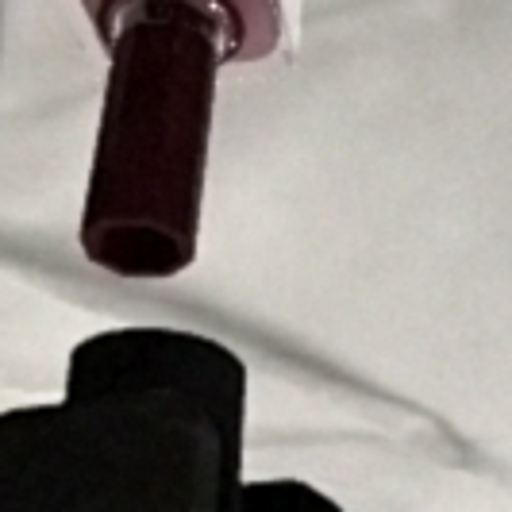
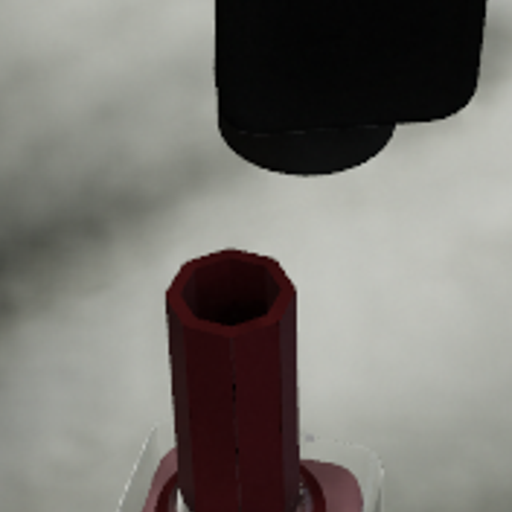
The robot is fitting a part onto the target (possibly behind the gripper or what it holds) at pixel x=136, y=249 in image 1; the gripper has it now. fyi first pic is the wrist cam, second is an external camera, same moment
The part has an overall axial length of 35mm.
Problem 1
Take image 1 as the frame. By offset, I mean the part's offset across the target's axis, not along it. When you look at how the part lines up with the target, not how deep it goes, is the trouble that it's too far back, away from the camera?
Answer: No
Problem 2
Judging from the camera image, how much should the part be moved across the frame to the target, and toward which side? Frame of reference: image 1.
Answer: 3.7 mm toward the left
